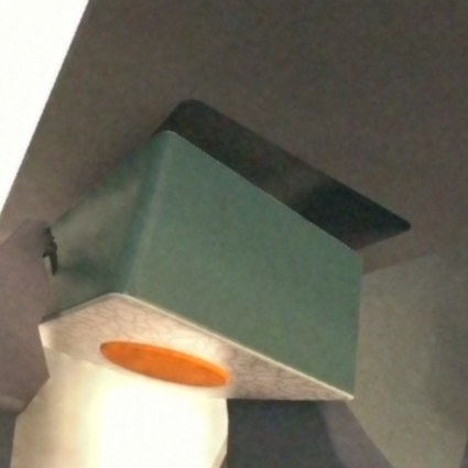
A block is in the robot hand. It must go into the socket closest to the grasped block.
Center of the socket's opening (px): x=226, y=221
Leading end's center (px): x=193, y=234
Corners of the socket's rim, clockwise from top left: x=187, y=93, x=418, y=227, x=247, y=290, x=82, y=217
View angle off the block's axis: 62°
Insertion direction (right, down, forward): [0.24, -0.89, 0.38]
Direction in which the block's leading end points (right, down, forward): [0.24, -0.89, 0.38]
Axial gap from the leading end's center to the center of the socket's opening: 3.7 mm
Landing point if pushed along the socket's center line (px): x=198, y=214
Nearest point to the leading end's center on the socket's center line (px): x=223, y=241

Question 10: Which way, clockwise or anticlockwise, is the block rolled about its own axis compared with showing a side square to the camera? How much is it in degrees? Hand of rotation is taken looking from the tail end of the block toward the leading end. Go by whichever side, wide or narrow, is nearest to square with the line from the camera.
Clockwise, 32°

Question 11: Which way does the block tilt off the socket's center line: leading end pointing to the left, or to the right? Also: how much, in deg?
0°

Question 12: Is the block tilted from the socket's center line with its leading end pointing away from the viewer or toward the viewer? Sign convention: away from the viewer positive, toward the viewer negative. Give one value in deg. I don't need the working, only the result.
0

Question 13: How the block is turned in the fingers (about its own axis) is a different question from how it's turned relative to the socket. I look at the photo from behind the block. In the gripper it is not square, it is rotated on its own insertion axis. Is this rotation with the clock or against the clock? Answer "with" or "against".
against

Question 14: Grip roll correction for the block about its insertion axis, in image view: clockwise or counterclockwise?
clockwise

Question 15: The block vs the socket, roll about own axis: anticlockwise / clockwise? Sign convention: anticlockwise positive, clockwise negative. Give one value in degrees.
-6
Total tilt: 0°
